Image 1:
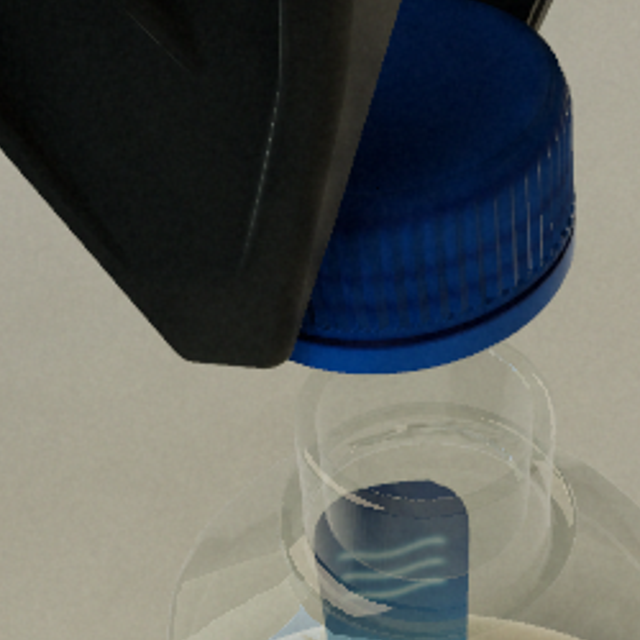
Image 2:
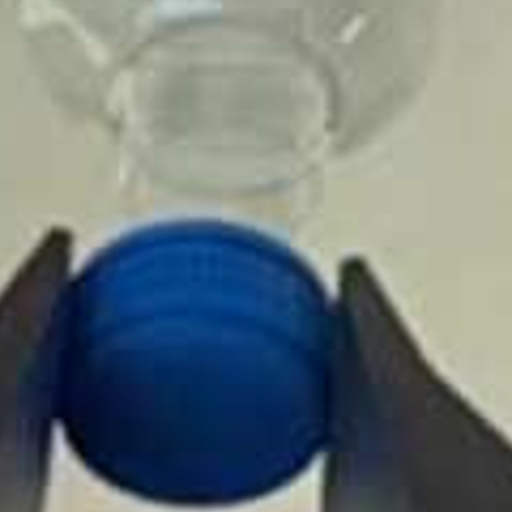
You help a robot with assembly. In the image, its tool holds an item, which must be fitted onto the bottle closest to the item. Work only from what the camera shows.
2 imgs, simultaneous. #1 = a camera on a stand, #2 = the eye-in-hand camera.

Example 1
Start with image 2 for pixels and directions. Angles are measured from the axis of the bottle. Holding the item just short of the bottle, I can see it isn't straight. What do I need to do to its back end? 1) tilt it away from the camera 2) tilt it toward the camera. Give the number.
1
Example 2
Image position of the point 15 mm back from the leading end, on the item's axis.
[194, 416]
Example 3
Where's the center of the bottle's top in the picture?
[222, 196]
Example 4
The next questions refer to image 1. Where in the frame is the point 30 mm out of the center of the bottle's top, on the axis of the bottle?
[419, 175]
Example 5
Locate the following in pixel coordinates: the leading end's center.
[391, 248]
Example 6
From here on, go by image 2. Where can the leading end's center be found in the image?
[198, 322]
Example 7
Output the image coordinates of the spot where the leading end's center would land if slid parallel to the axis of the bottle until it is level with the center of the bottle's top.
[204, 186]
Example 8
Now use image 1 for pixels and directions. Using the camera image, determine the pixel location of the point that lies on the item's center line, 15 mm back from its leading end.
[372, 101]
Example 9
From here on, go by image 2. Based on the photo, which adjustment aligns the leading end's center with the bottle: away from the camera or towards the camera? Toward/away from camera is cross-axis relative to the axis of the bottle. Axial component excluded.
away
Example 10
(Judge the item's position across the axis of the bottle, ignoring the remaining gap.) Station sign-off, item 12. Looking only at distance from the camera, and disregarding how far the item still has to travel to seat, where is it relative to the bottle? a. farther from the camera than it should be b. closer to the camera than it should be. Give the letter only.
b
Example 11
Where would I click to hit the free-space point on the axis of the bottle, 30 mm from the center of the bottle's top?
[216, 377]
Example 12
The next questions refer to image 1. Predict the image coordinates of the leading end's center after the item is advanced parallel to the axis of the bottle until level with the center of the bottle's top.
[398, 422]
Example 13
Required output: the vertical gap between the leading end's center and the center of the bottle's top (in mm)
23.0 mm
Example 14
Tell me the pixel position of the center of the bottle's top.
[424, 412]
